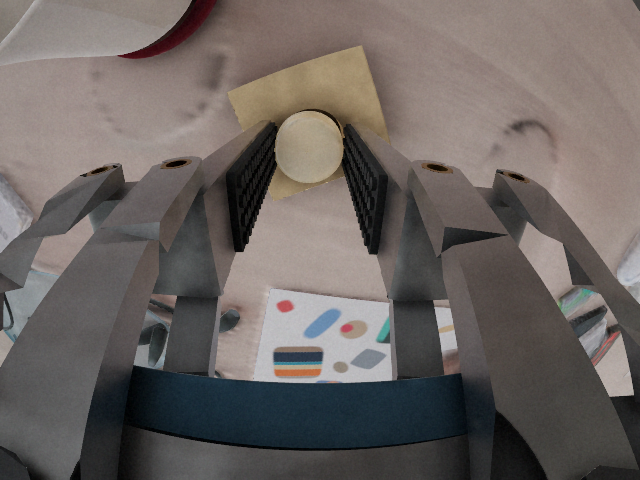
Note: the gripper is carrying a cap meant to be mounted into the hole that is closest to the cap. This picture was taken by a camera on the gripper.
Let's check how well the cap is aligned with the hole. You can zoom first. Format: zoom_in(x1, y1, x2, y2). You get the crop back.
zoom_in(240, 70, 380, 210)
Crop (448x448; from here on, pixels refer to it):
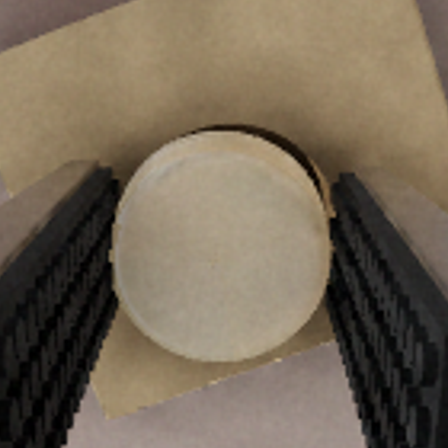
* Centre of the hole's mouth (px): (231, 227)
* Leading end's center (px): (220, 231)
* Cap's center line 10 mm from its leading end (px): (220, 248)
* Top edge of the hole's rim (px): (230, 123)
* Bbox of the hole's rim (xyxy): [124, 123, 335, 327]
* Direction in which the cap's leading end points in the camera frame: [-0.02, -0.53, 0.85]
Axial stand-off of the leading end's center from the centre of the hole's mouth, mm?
Can't tell exactly when looking along the axis: probably 0 to 12 mm. A side view would settle it.
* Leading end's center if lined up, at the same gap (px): (231, 229)
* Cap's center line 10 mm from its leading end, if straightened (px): (224, 246)
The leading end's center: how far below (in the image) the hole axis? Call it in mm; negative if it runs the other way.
0.3
